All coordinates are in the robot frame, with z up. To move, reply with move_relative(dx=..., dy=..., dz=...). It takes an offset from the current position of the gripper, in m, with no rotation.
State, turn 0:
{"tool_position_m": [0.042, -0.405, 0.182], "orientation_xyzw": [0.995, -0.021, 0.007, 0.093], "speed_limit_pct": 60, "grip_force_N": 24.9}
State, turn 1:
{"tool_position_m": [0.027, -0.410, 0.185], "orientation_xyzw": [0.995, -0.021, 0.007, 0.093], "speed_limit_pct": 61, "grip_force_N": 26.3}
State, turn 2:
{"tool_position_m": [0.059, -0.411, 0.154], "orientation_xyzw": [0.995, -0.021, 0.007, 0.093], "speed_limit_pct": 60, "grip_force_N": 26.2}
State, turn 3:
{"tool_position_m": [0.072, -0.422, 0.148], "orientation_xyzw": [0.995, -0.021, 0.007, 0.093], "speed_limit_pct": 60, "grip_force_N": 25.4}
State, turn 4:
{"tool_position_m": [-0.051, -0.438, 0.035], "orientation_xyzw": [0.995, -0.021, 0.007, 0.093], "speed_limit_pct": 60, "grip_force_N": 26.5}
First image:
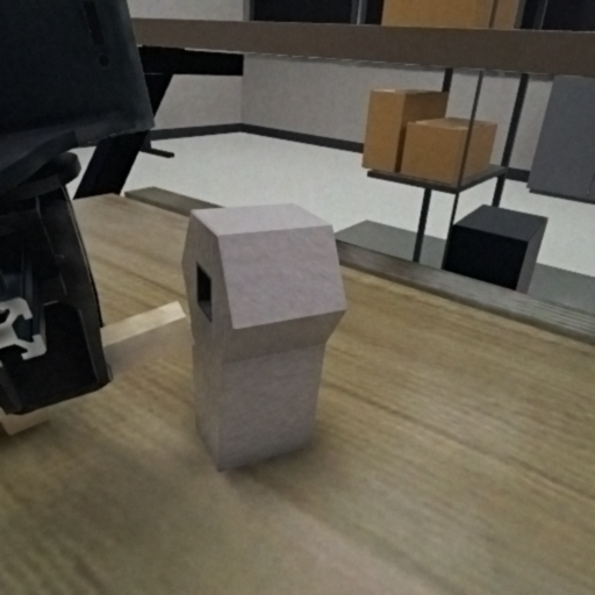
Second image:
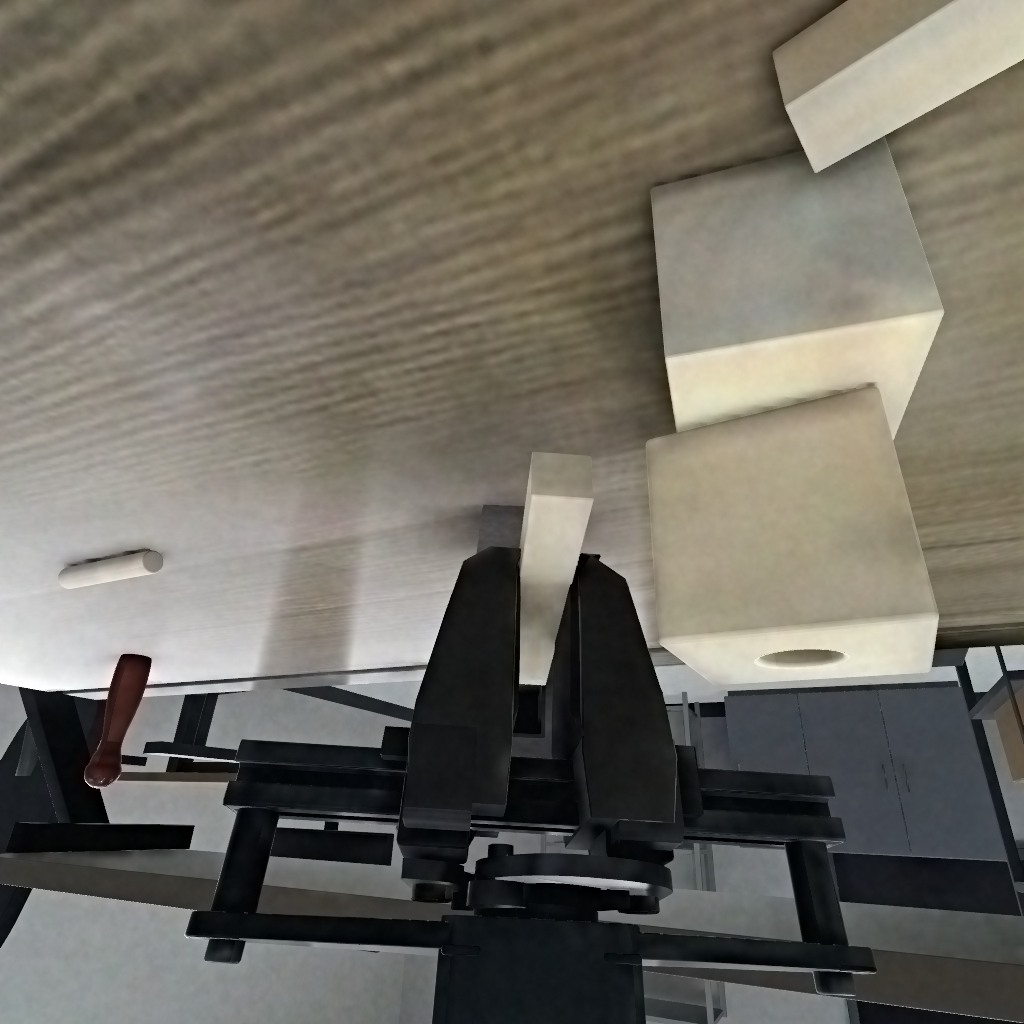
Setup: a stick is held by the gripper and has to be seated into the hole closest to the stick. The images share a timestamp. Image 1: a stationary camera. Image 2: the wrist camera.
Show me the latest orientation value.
[0.995, -0.021, 0.007, 0.093]
